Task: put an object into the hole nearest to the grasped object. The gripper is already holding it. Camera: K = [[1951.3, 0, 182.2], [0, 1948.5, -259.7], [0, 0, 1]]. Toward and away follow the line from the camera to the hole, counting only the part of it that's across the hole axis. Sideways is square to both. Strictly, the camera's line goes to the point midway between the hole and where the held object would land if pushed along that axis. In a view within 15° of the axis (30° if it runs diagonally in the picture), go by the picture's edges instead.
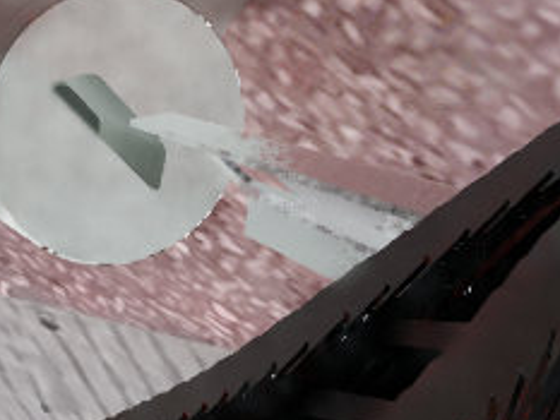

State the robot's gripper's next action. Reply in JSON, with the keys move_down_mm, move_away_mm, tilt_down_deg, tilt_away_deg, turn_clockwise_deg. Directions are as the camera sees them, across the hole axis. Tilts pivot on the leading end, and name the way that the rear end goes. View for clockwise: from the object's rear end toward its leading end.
{"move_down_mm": -0.6, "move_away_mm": -2.6, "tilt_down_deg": 1, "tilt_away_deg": 13, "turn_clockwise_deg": 0}

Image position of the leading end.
(201, 165)

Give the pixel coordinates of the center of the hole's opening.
(117, 124)

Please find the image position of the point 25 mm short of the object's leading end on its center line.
(239, 180)

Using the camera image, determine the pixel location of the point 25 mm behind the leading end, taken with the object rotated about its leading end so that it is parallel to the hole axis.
(281, 200)

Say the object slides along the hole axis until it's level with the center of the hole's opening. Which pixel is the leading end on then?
(131, 135)

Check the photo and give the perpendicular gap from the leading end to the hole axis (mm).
3
